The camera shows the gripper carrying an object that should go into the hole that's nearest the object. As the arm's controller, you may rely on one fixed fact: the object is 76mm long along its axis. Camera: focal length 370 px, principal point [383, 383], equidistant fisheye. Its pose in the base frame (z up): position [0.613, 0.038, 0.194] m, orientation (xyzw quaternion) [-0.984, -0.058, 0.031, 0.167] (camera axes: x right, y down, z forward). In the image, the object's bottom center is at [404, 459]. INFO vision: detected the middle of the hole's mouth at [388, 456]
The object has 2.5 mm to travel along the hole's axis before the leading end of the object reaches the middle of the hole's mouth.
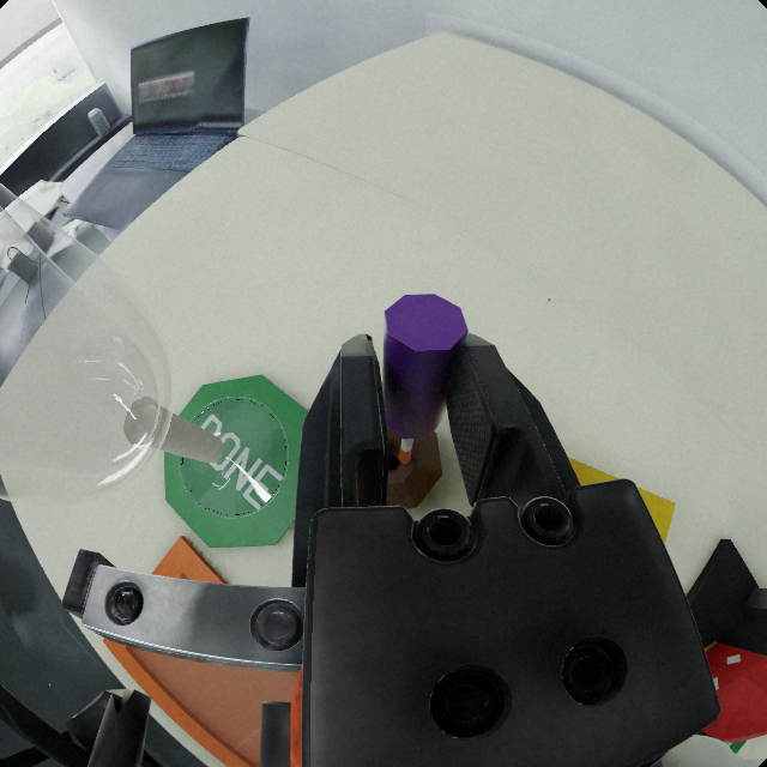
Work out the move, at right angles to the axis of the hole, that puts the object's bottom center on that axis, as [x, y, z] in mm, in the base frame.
[-6.4, 1.1, 0.0]
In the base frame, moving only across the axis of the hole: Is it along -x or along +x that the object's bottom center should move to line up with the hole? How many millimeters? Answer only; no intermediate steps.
6 mm -x
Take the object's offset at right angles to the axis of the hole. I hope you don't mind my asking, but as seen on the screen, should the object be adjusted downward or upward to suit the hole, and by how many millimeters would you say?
Upward, 2 mm
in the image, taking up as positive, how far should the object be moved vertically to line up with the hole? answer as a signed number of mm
+2 mm
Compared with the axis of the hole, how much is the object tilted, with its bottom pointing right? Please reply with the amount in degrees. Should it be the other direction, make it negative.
-3.3
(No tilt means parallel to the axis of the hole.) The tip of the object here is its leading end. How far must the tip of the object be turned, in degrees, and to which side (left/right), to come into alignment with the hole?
3.3 degrees, right
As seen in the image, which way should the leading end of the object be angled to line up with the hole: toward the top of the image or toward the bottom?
top
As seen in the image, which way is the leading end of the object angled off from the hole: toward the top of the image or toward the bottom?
bottom
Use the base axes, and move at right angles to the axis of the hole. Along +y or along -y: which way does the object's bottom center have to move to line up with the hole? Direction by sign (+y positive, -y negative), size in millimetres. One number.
+1
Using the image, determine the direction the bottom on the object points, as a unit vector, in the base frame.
[-0.02, -0.28, -0.96]
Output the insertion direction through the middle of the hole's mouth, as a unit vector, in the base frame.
[0.00, 0.00, -1.00]
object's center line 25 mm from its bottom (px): [409, 429]
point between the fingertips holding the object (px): [413, 336]
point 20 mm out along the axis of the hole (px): [387, 448]
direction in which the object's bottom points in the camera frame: [-0.02, 0.58, 0.81]
